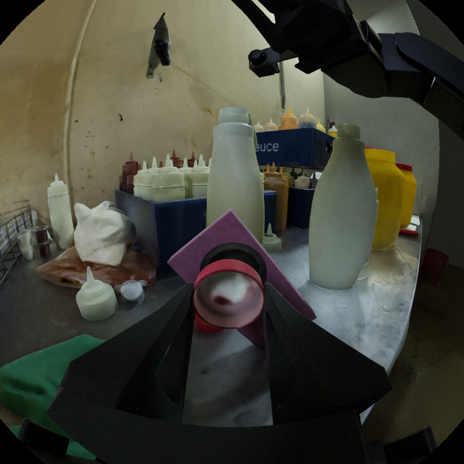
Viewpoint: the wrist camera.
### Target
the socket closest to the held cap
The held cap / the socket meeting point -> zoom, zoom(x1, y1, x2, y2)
zoom(150, 180, 290, 320)
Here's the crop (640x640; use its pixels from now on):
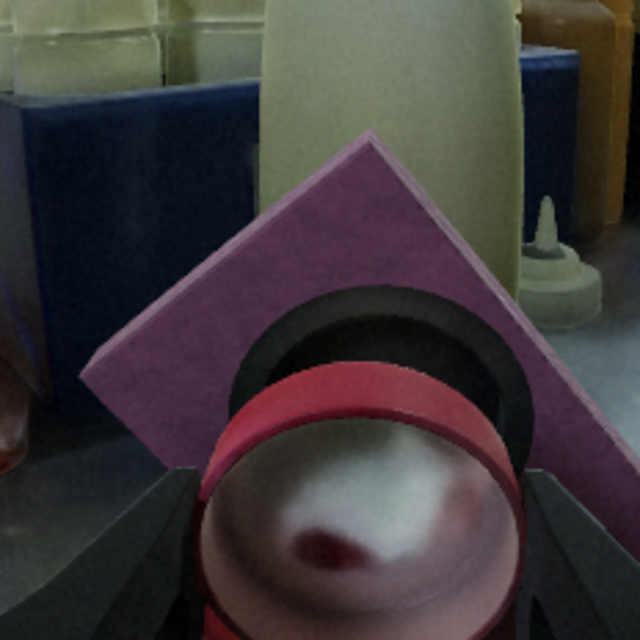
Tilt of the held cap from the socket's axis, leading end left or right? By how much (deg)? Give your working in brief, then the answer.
Leading end at (360, 492)
10 mm back along its center line: (359, 537)
If it were straight, that would be at (357, 538)
The difference has a component of 1.8 px right
At about 8.69 px/mm, that's 1.8 / 8.69 = 0.2 mm
Its tail end leans asin(0.2 / 10) = 1° that way, so its leading end points left
Answer: 1° left
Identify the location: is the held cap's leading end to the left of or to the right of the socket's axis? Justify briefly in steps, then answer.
Leading end at (360, 492), socket at (380, 429)
Gap along the axis ≈ 33.0 mm
Pushed straight in, it lands at (368, 378)
Its miss has a component of 14.6 px left
Scale that way ≈ 6.33 px/mm
Offset = 14.6 / 6.33 = 2.3 mm
Answer: Left
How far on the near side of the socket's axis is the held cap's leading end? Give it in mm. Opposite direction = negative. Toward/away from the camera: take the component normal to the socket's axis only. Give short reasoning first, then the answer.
Leading end at (360, 492), socket at (380, 429)
Gap along the axis ≈ 33.0 mm
Pushed straight in, it lands at (368, 378)
Its miss has a component of 50.3 px to the near side
Scale that way ≈ 5.59 px/mm
Offset = 50.3 / 5.59 = 9.0 mm
Answer: 9.0
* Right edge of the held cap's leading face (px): (509, 496)
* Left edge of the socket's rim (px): (257, 421)
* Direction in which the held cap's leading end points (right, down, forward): [0.00, -0.28, 0.96]
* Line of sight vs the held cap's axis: 32°
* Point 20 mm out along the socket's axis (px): (378, 497)
